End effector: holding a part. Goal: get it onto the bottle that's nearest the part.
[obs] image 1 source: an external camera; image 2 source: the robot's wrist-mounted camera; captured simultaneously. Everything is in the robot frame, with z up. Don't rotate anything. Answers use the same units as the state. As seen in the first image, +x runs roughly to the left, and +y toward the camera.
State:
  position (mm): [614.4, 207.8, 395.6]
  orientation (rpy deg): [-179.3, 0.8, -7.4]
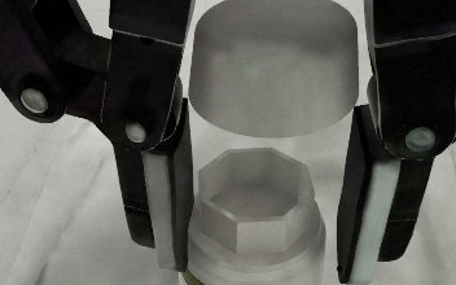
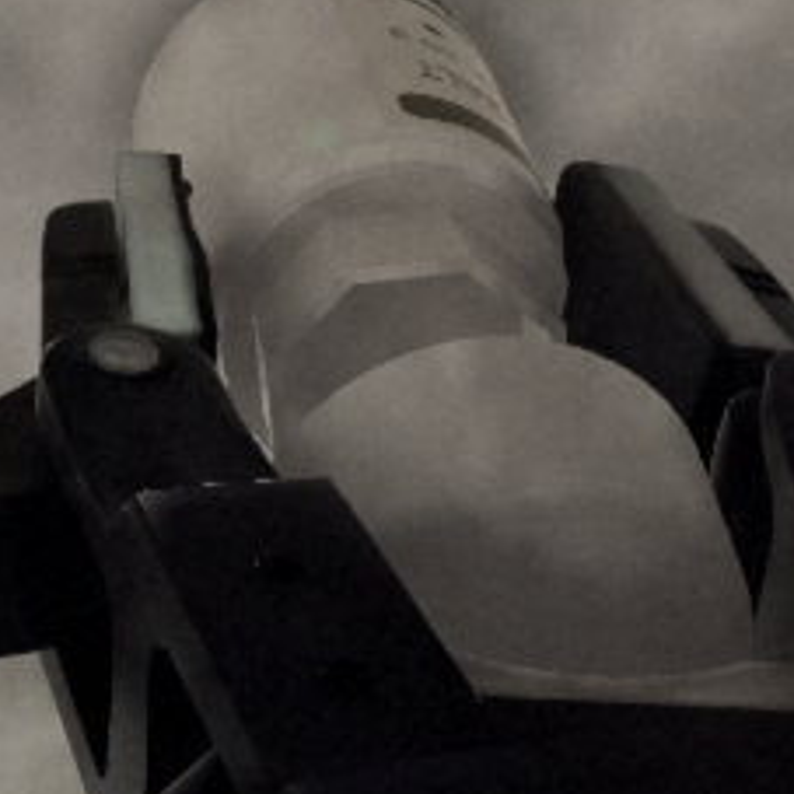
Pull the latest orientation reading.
[-179.3, 0.8, -7.4]
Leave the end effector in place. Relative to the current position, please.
[0.0, 0.0, 0.0]
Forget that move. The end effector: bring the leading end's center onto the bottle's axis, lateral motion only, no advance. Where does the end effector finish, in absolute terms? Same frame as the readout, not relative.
[615.9, 202.3, 395.6]
